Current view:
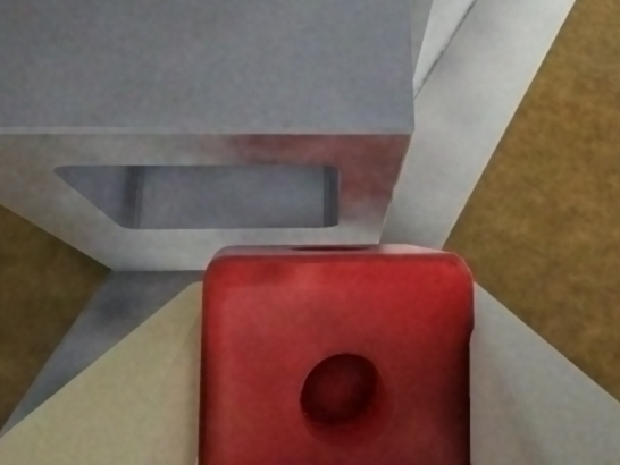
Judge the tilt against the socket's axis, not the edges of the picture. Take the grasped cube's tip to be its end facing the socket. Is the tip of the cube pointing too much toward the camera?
Yes
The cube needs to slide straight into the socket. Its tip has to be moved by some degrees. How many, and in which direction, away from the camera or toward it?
14 degrees, away from the camera.
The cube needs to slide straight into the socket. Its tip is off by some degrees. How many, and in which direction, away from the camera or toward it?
14 degrees, toward the camera.
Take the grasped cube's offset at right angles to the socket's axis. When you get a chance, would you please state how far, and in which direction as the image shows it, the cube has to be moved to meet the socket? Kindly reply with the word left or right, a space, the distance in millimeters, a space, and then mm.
left 16.4 mm
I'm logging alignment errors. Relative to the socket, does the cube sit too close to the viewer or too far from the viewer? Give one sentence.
It sits too far from the viewer.
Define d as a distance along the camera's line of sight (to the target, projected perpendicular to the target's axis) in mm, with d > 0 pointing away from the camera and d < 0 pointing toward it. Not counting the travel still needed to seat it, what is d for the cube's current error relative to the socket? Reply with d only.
1.5
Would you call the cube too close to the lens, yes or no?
No
